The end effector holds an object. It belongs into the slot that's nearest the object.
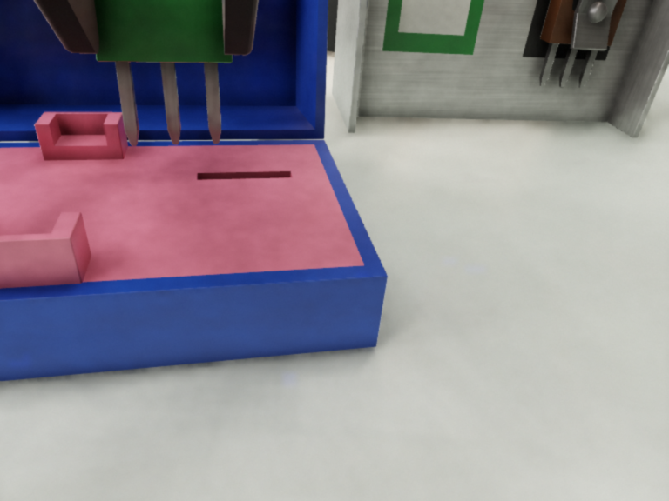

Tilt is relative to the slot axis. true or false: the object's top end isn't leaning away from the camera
false
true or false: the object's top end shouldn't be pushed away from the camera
true
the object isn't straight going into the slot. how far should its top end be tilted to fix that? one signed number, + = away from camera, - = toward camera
-10.3°
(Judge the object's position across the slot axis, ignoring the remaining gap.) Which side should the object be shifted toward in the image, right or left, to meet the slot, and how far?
Right, 17 mm
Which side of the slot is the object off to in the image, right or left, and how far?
Left, 17 mm
